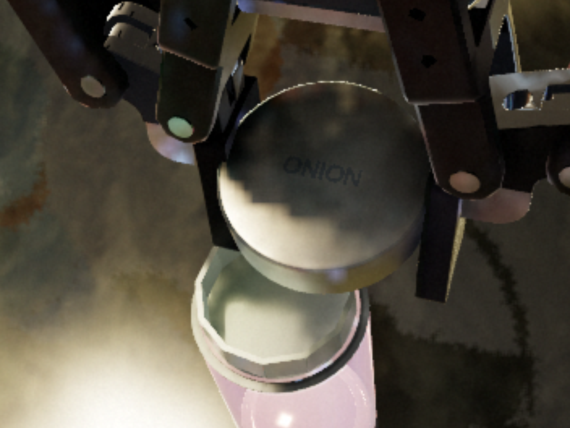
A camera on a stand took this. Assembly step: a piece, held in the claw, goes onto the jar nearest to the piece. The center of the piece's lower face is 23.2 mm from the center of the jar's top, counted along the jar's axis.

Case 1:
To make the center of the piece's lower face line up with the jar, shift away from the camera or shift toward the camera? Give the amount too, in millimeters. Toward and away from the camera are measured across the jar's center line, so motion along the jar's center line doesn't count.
toward, 6.9 mm

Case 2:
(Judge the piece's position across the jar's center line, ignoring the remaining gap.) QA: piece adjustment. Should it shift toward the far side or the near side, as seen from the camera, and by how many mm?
Near side, 6.9 mm
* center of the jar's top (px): (273, 288)
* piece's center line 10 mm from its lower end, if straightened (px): (324, 172)
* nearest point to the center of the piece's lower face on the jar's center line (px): (261, 239)
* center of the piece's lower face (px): (327, 198)
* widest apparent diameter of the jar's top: 160 px
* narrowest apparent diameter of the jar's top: 142 px
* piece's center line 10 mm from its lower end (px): (322, 177)

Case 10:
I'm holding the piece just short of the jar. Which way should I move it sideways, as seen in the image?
Left.

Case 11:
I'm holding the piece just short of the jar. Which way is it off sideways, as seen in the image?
Right.
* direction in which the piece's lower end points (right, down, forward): [0.22, 0.41, 0.88]
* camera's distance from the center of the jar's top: 21.3 cm
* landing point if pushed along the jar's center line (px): (333, 250)
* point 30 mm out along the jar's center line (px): (257, 222)

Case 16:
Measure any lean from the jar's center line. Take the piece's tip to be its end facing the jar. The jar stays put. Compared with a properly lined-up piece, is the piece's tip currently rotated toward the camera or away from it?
The tip is rotated 6.1° away from the camera.
